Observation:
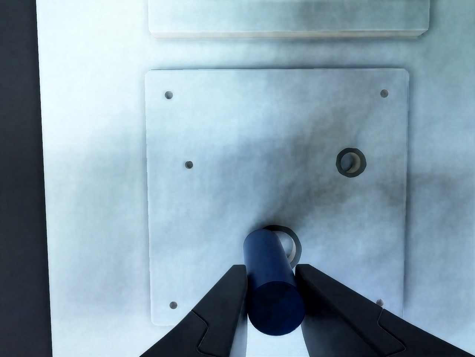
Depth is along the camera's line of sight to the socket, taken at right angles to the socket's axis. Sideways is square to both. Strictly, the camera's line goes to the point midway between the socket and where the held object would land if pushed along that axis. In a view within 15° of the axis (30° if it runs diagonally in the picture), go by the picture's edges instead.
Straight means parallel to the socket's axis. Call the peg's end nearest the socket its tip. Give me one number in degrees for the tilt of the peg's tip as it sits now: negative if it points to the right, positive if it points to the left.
-2°

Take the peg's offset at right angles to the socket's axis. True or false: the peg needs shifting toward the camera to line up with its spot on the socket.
False

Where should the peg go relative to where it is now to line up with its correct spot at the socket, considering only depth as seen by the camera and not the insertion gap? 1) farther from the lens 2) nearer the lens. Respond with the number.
1

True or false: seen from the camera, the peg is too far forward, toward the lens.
True

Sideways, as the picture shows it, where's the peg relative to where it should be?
Too far left

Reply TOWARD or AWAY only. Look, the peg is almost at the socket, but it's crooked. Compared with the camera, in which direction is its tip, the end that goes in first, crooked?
TOWARD
